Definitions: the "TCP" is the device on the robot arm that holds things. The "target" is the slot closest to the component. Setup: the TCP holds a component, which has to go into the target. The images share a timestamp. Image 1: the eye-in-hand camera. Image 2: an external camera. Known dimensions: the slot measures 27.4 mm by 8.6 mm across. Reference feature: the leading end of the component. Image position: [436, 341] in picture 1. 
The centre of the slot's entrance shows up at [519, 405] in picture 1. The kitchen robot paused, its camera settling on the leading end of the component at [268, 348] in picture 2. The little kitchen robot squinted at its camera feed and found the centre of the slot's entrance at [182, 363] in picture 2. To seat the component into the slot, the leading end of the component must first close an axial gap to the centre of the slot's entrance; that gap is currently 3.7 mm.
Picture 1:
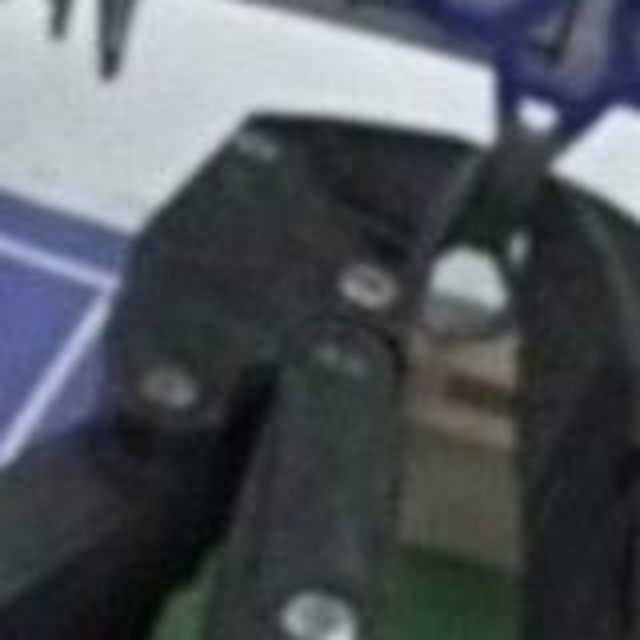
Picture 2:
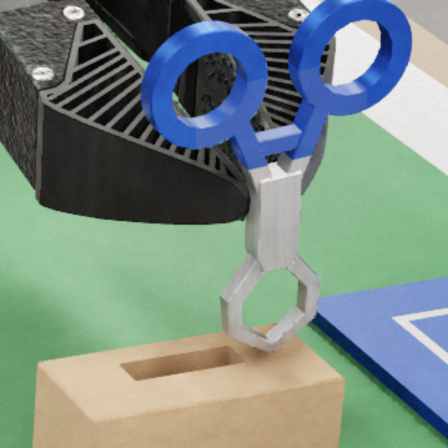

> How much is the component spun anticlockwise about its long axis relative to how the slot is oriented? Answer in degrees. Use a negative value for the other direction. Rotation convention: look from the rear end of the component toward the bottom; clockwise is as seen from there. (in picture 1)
0
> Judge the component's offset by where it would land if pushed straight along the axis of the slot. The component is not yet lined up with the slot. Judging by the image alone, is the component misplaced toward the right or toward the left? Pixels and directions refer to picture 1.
Toward the left
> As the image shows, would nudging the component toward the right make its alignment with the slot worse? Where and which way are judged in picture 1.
No
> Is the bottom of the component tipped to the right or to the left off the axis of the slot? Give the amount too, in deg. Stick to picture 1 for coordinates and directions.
5° left
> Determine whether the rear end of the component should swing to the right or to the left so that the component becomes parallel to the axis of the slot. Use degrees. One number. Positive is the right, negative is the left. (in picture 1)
-5
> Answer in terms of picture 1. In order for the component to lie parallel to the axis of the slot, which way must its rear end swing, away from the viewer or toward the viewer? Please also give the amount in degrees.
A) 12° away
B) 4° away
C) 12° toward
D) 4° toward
D
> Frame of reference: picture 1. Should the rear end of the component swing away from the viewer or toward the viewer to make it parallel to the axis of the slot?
Toward
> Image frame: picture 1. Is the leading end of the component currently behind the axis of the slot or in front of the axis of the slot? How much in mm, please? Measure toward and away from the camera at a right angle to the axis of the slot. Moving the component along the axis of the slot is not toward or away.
4.3 mm behind
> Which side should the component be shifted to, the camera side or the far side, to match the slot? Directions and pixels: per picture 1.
The camera side, 4.3 mm.
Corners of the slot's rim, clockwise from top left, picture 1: [450, 369], [592, 408], [591, 441], [443, 401]
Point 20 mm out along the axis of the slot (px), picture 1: [554, 324]
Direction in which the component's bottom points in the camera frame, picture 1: [-0.36, 0.81, 0.46]
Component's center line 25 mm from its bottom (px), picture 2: [271, 250]
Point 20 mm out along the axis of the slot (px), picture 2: [189, 280]
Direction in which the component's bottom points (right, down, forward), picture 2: [0.02, 0.84, 0.54]
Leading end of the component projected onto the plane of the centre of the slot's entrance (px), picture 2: [266, 364]
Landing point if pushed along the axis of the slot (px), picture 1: [432, 356]
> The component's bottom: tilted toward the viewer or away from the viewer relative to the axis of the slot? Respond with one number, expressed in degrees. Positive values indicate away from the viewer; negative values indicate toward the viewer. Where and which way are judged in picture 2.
6
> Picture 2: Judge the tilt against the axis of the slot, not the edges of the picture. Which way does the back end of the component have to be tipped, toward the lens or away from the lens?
Away from the lens
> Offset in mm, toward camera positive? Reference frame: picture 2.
-3.0 mm
